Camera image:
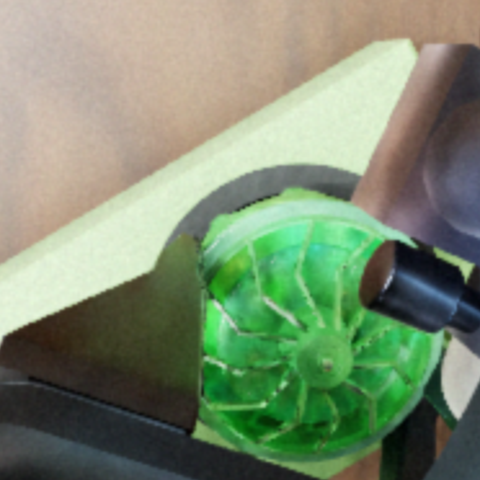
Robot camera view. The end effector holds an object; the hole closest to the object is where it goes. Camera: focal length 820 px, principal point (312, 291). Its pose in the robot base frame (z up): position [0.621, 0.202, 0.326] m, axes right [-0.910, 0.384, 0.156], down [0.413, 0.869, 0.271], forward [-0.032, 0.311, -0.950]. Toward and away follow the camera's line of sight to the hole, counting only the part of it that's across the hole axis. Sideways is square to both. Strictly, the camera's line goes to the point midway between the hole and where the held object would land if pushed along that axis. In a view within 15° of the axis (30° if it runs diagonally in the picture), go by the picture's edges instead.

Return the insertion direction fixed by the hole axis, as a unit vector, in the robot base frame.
[0.00, 0.00, -1.00]
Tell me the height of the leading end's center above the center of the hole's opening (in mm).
2 mm
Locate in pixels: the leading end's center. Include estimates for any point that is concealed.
(294, 305)
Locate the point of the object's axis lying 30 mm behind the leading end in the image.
(320, 353)
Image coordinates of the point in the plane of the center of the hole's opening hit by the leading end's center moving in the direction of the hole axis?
(293, 302)
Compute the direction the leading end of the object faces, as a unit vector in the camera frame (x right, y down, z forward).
[-0.17, -0.27, 0.95]
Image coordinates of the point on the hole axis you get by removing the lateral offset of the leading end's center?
(300, 317)
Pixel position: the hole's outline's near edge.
(247, 204)
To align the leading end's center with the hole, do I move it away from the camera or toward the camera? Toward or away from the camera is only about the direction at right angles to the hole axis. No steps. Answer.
Away
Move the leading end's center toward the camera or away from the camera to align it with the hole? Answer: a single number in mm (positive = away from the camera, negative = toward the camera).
3
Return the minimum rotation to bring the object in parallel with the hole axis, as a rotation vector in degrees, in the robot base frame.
[0, 1, 0]
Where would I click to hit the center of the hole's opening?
(299, 314)
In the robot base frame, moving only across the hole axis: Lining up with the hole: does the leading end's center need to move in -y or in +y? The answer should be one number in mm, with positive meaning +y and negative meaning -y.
3
